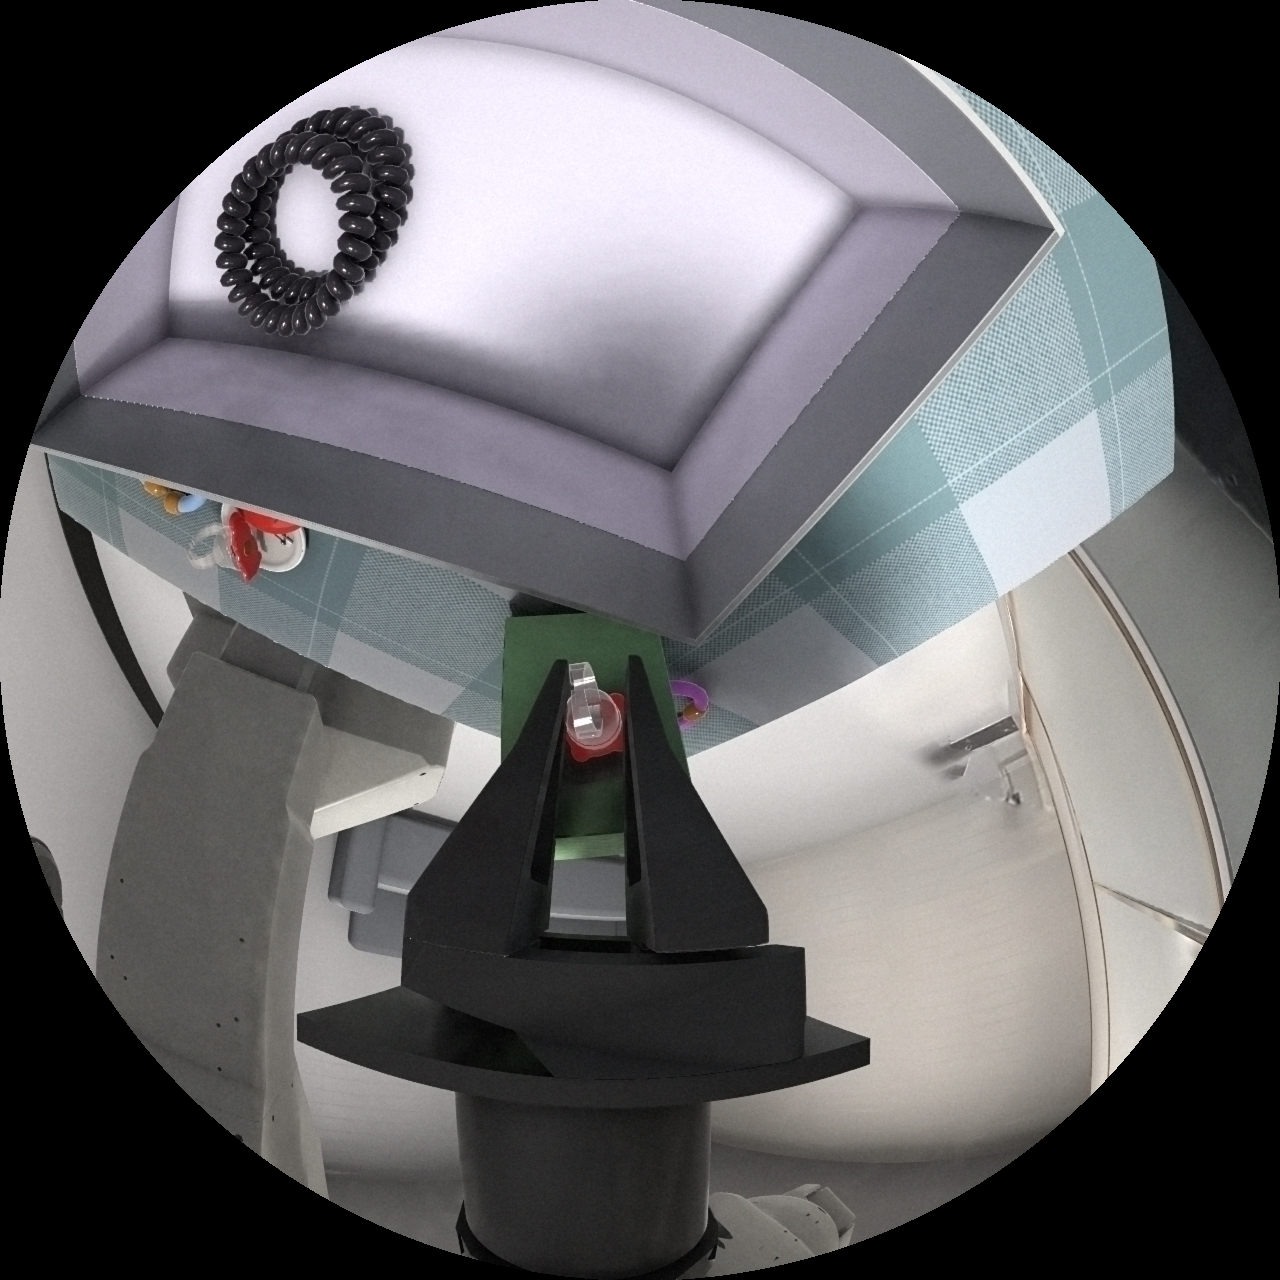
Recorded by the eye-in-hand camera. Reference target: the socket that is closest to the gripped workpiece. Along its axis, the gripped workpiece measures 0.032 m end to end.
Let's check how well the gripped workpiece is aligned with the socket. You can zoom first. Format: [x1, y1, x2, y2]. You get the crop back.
[460, 620, 660, 820]
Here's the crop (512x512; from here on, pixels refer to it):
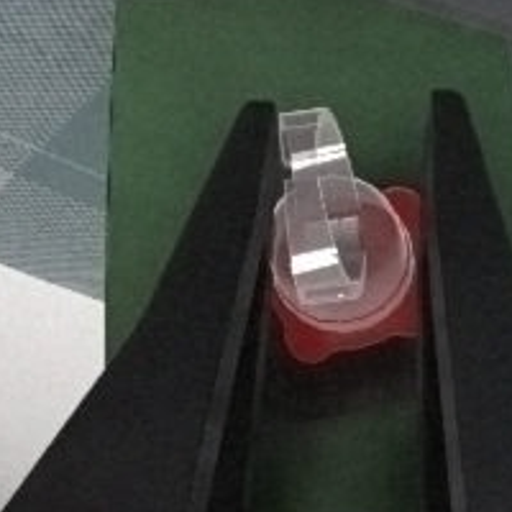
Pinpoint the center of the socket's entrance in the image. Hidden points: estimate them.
(352, 289)
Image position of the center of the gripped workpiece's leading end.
(349, 272)
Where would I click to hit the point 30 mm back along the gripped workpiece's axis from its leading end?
(305, 175)
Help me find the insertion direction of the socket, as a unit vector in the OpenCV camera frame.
[-0.10, 0.62, 0.78]
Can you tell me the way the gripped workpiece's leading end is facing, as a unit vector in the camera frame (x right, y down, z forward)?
[0.06, 0.49, 0.87]
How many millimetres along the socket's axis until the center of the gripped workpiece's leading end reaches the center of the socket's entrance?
4.2 mm
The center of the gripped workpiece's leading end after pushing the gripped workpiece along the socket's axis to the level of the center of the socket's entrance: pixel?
(349, 288)
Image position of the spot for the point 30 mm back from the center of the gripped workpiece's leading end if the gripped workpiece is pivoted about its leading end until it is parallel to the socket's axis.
(353, 135)
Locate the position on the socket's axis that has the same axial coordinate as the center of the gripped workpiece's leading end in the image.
(352, 274)
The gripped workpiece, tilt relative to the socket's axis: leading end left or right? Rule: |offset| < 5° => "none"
Right
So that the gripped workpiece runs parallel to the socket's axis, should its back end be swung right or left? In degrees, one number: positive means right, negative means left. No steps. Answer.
9
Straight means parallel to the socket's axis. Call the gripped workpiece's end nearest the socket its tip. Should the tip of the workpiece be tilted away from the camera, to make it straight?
No
